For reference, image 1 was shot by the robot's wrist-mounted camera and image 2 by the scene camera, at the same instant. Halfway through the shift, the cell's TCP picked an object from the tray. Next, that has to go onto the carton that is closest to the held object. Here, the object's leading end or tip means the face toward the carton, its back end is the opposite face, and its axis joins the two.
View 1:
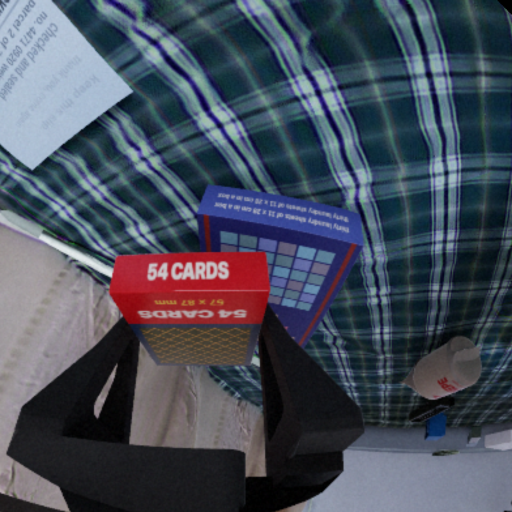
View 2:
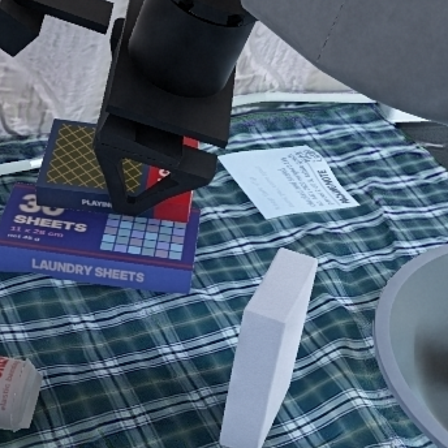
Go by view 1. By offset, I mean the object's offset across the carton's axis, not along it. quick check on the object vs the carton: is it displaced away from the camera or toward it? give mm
toward the camera, 2.5 mm
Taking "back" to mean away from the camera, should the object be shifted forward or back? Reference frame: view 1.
back
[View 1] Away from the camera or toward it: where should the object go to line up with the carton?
Away from it
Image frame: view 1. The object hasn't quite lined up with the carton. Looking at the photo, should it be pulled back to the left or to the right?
It should be pulled back to the right.
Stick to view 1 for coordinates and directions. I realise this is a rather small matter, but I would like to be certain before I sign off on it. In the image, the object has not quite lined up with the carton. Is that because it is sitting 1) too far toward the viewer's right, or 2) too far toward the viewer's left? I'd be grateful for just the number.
2
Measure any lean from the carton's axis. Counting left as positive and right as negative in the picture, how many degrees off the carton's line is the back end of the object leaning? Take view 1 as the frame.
-14°
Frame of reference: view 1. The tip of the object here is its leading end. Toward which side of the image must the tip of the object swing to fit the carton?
Right
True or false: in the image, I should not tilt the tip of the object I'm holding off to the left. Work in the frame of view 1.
True
